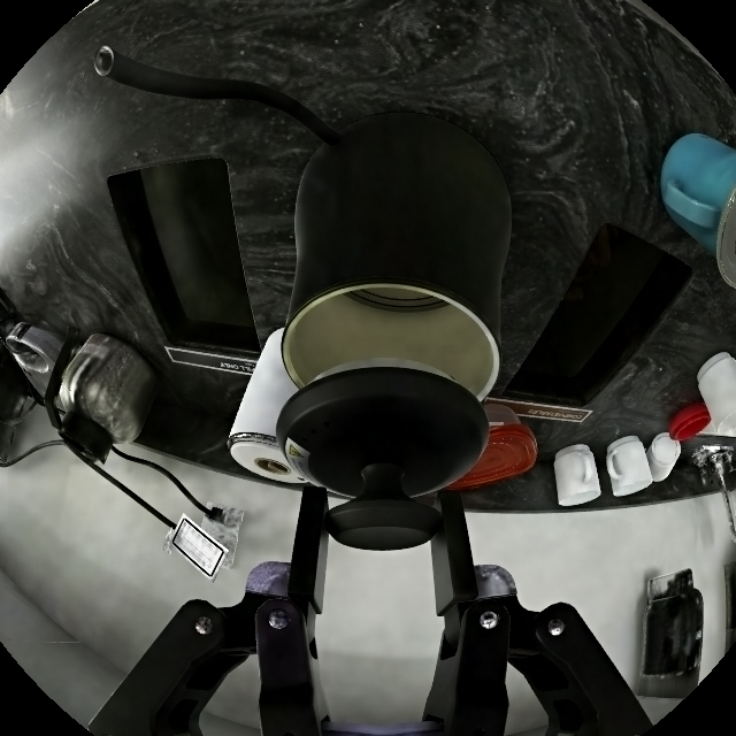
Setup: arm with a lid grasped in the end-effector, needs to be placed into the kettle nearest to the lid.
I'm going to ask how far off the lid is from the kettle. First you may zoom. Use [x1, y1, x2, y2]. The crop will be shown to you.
[210, 160, 600, 550]
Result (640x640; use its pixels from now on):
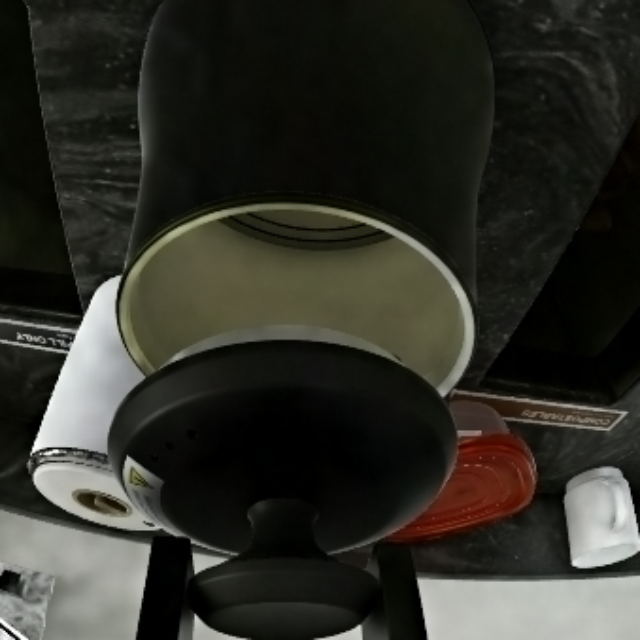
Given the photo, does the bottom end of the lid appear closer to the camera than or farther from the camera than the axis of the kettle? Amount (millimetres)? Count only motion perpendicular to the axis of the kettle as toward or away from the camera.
Farther, 19.4 mm
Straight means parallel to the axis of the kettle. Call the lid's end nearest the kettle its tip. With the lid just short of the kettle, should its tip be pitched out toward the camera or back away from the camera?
Out toward the camera
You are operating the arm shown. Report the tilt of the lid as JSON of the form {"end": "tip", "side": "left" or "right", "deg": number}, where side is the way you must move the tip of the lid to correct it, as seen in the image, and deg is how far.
{"end": "tip", "side": "right", "deg": 5}
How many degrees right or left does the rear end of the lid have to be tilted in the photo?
5° left.
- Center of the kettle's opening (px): (293, 351)
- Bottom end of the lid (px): (282, 430)
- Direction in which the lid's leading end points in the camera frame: [0.02, -0.68, 0.73]
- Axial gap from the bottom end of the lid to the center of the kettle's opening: 9.1 mm
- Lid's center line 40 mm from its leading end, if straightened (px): (263, 594)
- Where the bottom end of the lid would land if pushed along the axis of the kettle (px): (286, 399)
